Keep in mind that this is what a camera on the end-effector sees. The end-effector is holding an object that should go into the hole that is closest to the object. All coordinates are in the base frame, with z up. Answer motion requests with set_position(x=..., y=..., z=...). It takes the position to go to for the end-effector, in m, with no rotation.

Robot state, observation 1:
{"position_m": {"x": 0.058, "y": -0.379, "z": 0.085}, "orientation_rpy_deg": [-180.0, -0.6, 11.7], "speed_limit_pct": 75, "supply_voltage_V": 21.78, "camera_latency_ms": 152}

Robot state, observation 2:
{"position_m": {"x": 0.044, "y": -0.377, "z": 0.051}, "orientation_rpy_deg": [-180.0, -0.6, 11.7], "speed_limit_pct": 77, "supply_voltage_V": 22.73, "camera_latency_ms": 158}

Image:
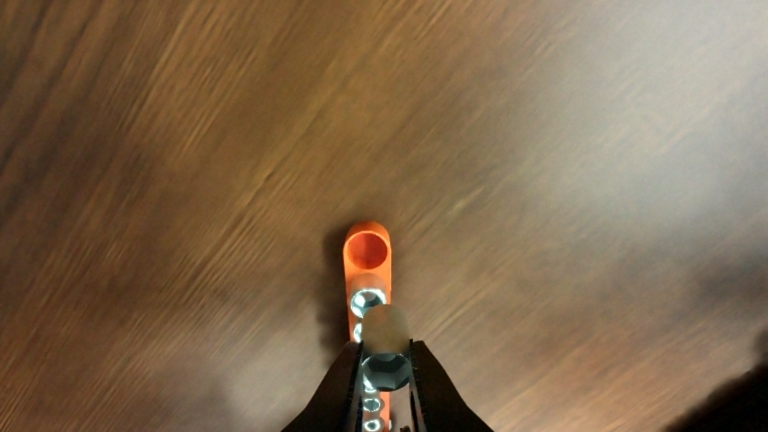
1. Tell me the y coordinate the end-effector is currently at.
-0.377

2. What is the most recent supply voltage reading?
22.73 V

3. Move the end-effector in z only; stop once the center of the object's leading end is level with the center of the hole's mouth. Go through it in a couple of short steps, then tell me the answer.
Now at {"x": 0.044, "y": -0.377, "z": 0.051}
Move by {"x": 0.000, "y": 0.000, "z": -0.025}
x: 0.044 + 0.000 = 0.044
y: -0.377 + 0.000 = -0.377
z: 0.051 - 0.025 = 0.026
So: set_position(x=0.044, y=-0.377, z=0.026)

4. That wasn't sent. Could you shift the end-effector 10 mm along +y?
set_position(x=0.044, y=-0.367, z=0.051)
